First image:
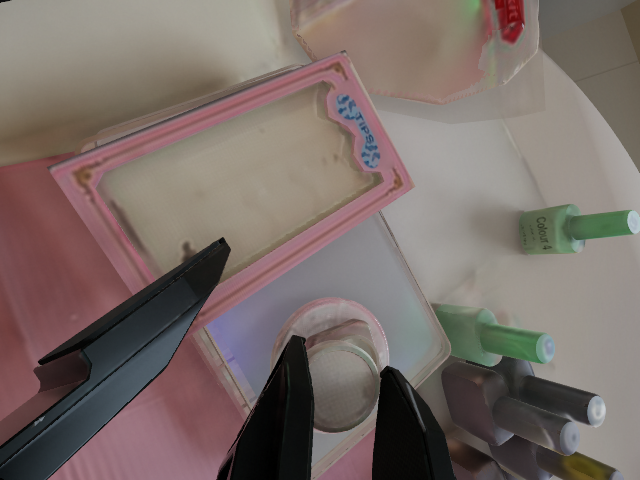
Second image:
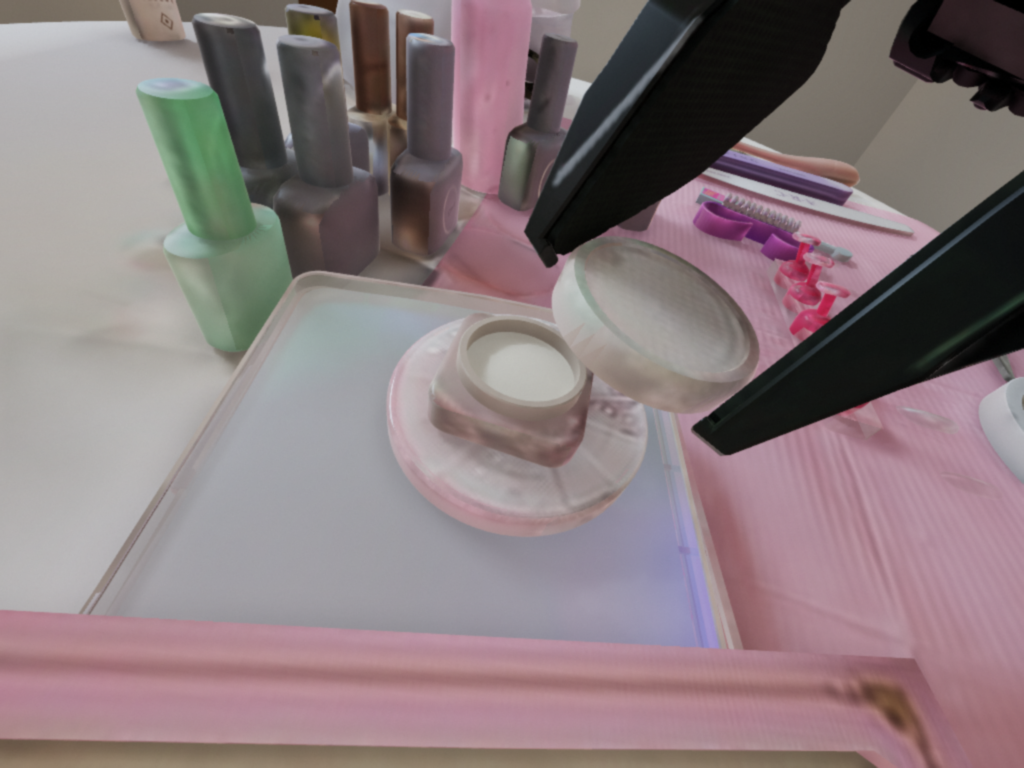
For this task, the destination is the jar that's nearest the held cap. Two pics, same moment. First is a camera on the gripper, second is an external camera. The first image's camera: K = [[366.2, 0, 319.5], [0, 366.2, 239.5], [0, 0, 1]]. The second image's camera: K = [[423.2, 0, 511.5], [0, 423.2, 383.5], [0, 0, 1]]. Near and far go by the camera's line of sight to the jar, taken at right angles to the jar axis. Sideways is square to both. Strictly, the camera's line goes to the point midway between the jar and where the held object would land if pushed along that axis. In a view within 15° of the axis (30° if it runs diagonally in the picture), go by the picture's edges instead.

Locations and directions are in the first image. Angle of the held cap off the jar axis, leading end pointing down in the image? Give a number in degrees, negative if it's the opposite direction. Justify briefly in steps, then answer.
Leading end at [332, 383]
10 mm back along its center line: [341, 392]
If it were straight, that would be at [346, 391]
The difference has a component of 2.6 px down in the image
At about 3.23 px/mm, that's 2.6 / 3.23 = 0.8 mm
Its rear end leans asin(0.8 / 10) = 5° that way, so its leading end points up in the image
Answer: -5
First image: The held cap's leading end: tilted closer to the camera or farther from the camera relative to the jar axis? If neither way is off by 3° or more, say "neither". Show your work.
If it were straight, the held cap would be seen about 30° from end-on
It's seen about 24° from end-on
Its rear end leans 30 - 24 = 6° closer to the camera, so its leading end points farther from the camera
Answer: Farther
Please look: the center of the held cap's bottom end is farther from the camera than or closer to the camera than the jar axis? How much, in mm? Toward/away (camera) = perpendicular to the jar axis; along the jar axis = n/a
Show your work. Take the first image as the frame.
The first image: leading end at [332, 383], jar at [353, 364]
The second image: leading end at [643, 331], jar at [523, 356]
Let g be the gap along the axis, d the offset away from the first image's camera, and s the offset downward in the first image
s ≈ 9.4 mm
In the first image it looks -4.2 mm out along the axis: 0.52 g + 0.85 d - 0.05 s = -4.2
In the second image it looks 8.9 mm out along the axis: 0.73 g + 0.53 d + 0.43 s = 8.9
Solving: g = 17.7 mm, d = -15.2 mm
Answer: Closer, 15.2 mm
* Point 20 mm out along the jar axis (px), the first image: [379, 377]
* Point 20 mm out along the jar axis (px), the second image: [548, 269]
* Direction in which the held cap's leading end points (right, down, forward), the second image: [-0.30, 0.59, 0.75]
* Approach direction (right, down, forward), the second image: [-0.18, 0.66, 0.73]
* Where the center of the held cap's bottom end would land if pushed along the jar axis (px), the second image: [604, 402]
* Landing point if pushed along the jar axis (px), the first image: [313, 370]
